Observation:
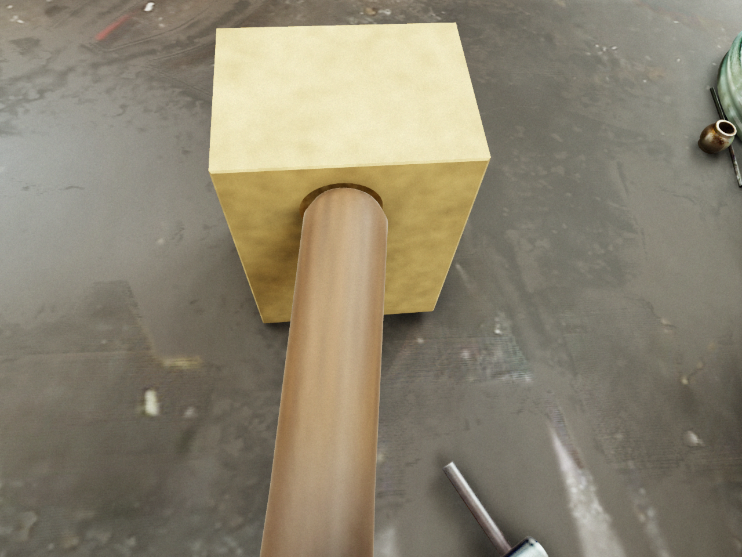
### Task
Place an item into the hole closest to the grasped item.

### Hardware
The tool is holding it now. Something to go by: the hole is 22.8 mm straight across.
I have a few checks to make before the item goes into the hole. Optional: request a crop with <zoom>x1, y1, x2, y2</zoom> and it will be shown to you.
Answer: <zoom>110, 140, 500, 530</zoom>
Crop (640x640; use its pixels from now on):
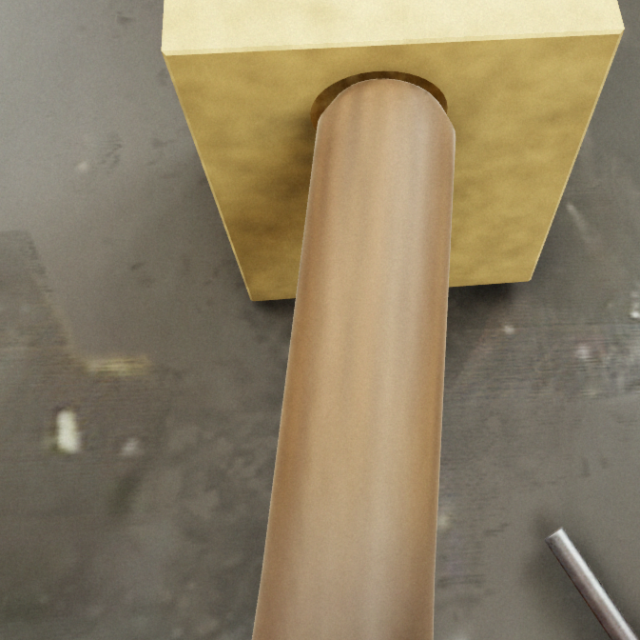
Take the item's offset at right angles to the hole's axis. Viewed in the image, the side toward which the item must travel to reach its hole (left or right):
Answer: Left
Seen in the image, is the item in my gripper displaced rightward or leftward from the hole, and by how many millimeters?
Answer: Rightward, 1.6 mm
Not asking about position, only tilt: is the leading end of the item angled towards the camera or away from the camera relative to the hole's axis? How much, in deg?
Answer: away, 1.4 degrees
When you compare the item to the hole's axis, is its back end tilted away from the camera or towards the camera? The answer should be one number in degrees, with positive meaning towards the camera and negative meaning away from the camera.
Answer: 1.4
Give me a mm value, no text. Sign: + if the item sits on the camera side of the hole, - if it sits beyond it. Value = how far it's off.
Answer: 3.9
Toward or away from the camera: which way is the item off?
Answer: Toward the camera
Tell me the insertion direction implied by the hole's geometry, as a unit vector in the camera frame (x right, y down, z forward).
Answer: [-0.10, -0.88, 0.46]
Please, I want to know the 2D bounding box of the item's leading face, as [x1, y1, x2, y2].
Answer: [331, 73, 445, 142]
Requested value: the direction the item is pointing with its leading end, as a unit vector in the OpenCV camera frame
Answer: [0.05, -0.88, 0.48]
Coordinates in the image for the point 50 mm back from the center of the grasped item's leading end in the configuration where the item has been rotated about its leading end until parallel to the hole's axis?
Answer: (417, 415)
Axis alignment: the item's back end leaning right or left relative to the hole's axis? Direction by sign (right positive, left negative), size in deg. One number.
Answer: -8.5
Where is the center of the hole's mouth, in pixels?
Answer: (379, 114)
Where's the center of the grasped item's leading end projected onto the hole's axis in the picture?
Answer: (380, 124)
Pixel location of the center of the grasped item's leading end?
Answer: (388, 109)
